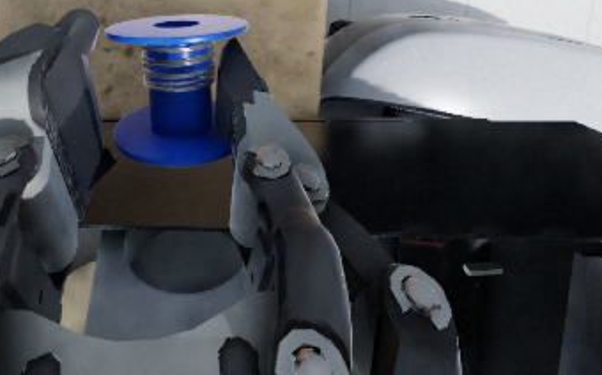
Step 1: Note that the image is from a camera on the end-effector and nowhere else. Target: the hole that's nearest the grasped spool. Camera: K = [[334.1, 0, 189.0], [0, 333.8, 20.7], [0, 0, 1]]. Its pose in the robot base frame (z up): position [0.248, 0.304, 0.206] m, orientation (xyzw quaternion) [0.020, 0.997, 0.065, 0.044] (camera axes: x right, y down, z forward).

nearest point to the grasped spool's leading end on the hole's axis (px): (181, 118)
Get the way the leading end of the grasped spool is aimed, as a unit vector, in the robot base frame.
[0.00, 1.00, -0.02]
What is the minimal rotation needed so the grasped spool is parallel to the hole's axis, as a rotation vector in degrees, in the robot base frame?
[1, 0, 0]
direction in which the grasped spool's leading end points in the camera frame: [0.05, 0.99, 0.15]
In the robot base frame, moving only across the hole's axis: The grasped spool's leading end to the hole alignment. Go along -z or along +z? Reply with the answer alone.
-z
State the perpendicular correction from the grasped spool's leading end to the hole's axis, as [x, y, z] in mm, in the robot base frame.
[1.2, 0.0, -9.0]
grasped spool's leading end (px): (182, 129)
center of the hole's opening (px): (187, 235)
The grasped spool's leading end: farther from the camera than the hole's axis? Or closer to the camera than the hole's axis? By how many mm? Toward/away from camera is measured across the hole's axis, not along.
closer, 9 mm
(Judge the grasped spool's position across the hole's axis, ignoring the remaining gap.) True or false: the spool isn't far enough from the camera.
True
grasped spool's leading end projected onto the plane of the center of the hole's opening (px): (188, 253)
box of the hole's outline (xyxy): [123, 194, 250, 294]
